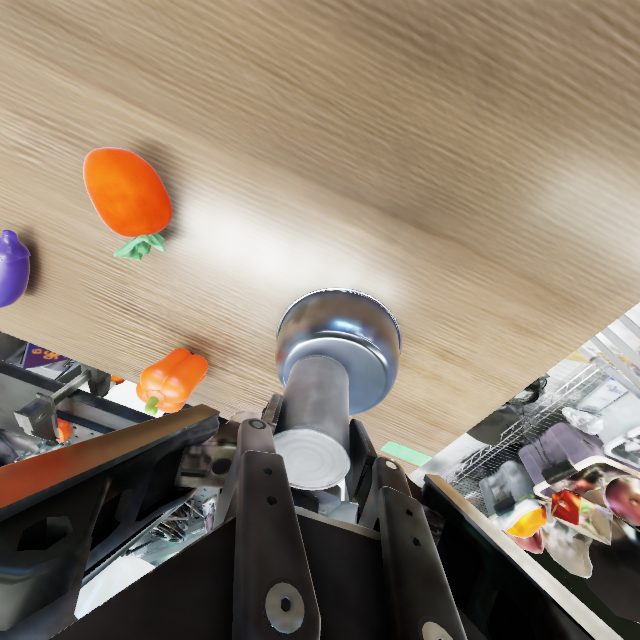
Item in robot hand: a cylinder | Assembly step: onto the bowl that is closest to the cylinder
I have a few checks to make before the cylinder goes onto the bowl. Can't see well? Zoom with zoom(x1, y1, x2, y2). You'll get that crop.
zoom(150, 190, 460, 500)
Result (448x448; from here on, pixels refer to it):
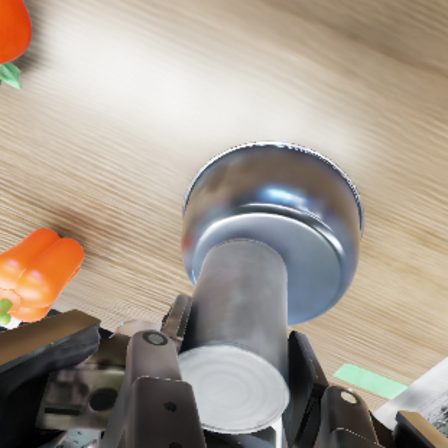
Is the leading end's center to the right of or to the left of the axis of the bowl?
Left
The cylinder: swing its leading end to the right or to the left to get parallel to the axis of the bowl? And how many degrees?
1° right
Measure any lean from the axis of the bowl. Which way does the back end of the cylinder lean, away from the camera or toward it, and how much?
Toward the camera, 6 degrees.
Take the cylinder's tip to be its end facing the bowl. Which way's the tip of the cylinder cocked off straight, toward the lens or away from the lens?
Away
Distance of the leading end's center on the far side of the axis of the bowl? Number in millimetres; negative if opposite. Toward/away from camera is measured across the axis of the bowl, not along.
-10
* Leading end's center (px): [244, 273]
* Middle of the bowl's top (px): [265, 275]
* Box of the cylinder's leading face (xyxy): [202, 237, 287, 306]
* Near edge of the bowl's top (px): [275, 211]
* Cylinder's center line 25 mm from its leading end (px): [238, 309]
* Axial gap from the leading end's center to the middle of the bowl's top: 11 mm
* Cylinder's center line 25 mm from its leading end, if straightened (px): [236, 314]
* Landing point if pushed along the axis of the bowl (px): [246, 259]
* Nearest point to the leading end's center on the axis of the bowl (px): [263, 291]
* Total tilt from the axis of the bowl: 6°
